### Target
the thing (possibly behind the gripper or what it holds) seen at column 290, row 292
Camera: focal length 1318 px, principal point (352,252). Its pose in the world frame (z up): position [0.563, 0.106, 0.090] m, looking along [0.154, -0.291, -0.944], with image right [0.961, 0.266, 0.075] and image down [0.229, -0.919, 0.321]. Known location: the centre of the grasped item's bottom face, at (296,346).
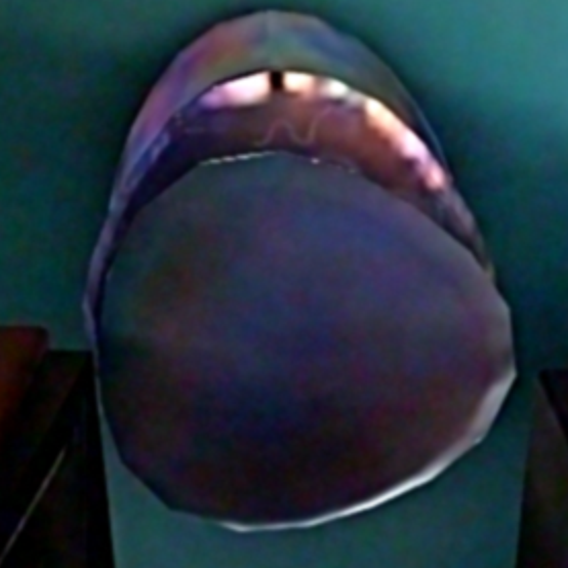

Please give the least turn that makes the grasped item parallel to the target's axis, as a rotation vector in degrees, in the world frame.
[-5, 0, 0]

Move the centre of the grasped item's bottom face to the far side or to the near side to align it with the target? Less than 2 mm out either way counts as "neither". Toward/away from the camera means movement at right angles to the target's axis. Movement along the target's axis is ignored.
neither

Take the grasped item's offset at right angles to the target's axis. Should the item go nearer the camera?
No

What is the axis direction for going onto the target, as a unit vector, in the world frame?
[0.00, 0.00, -1.00]

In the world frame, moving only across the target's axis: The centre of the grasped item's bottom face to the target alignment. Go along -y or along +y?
-y

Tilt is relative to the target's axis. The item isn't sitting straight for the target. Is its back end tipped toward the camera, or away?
Away

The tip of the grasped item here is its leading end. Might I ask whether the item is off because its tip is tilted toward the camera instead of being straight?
Yes

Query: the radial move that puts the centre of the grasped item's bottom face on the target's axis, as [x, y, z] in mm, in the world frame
[0.1, -0.6, 0.0]

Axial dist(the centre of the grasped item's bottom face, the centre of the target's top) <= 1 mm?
No
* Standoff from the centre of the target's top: 9.3 mm
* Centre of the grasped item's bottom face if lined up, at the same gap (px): (295,359)
